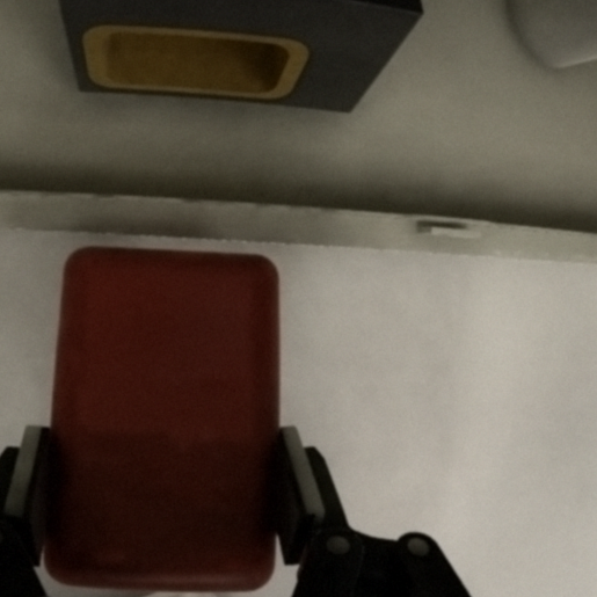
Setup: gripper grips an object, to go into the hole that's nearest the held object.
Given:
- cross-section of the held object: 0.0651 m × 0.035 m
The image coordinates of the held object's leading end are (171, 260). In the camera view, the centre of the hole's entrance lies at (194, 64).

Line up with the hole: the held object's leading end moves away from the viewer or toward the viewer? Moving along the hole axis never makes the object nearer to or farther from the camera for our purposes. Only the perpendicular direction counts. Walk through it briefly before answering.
Leading end at (171, 260), hole at (194, 64)
Gap along the axis ≈ 74.0 mm
Pushed straight in, it lands at (181, 59)
Its miss has a component of 4.2 px toward the viewer
Scale that way ≈ 1.44 px/mm
Offset = 4.2 / 1.44 = 2.9 mm
Answer: Away
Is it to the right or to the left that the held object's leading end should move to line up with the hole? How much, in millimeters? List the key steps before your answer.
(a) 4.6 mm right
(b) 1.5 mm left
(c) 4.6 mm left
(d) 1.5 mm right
Leading end at (171, 260), hole at (194, 64)
Gap along the axis ≈ 74.0 mm
Pushed straight in, it lands at (181, 59)
Its miss has a component of 12.7 px to the left
Scale that way ≈ 2.76 px/mm
Offset = 12.7 / 2.76 = 4.6 mm
Answer: a
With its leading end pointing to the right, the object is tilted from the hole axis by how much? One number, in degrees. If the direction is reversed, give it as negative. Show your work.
Leading end at (171, 260)
50 mm back along its center line: (164, 420)
If it were straight, that would be at (162, 419)
The difference has a component of 2.8 px to the right
At about 3.31 px/mm, that's 2.8 / 3.31 = 0.8 mm
Its rear end leans asin(0.8 / 50) = 1° that way, so its leading end points to the left
Answer: -1
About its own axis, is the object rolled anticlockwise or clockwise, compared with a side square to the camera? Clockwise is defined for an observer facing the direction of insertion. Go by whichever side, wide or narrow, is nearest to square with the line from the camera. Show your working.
Across its leading end, its midline runs from (80, 256) to (261, 264)
Square to the camera, that would run from (80, 257) to (261, 263)
So it's rolled about 2° clockwise
Answer: Clockwise
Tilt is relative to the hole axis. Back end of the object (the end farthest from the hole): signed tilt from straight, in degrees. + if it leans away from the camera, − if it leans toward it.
-6°
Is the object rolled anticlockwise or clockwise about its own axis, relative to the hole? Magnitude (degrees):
0 degrees
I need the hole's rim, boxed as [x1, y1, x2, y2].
[99, 31, 294, 95]
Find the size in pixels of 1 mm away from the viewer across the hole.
1.4
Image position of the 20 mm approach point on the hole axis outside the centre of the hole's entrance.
(192, 112)
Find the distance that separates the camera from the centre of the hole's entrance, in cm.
20.7 cm
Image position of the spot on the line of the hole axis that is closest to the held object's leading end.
(185, 263)
